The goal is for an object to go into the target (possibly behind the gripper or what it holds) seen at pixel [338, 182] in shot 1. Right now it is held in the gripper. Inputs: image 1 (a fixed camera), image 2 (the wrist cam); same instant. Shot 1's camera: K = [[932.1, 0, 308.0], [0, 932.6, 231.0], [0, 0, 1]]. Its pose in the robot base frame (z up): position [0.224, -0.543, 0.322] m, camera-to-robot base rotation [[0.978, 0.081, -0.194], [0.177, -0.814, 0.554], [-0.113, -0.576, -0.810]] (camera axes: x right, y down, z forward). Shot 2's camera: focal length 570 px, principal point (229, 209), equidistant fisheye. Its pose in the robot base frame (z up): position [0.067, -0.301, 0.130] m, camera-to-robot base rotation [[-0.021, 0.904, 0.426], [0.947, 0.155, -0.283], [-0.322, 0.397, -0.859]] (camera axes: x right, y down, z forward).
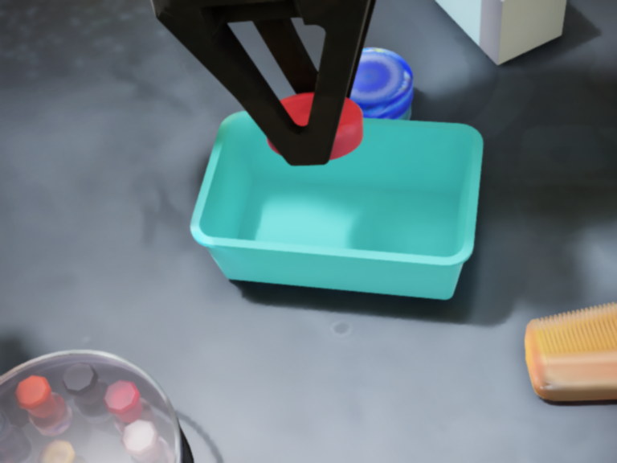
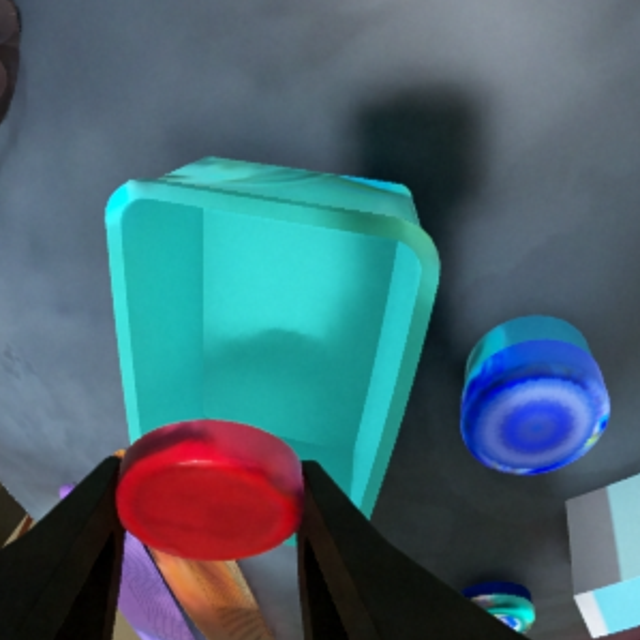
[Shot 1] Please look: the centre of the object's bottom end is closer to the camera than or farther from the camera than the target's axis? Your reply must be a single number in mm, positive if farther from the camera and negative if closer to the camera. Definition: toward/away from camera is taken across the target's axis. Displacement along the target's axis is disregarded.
1

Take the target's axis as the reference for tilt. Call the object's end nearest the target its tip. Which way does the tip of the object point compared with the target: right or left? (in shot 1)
Left

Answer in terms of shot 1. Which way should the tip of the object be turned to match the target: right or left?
Right

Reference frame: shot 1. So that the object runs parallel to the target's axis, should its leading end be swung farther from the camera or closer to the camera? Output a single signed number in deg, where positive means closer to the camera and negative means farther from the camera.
-18

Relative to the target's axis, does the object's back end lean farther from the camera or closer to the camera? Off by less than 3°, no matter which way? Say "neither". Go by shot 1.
farther
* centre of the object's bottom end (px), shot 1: (314, 137)
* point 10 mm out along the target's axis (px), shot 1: (335, 166)
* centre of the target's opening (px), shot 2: (251, 411)
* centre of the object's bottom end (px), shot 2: (211, 477)
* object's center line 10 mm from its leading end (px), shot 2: (209, 519)
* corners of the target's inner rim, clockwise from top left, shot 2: (118, 192), (427, 243), (345, 551), (148, 498)
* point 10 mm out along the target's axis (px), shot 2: (238, 440)
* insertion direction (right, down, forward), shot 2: [0.32, -0.40, 0.86]
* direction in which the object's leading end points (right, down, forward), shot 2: [0.00, -0.44, 0.90]
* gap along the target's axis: 27 mm
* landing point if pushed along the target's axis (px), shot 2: (251, 391)
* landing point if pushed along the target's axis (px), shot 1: (322, 182)
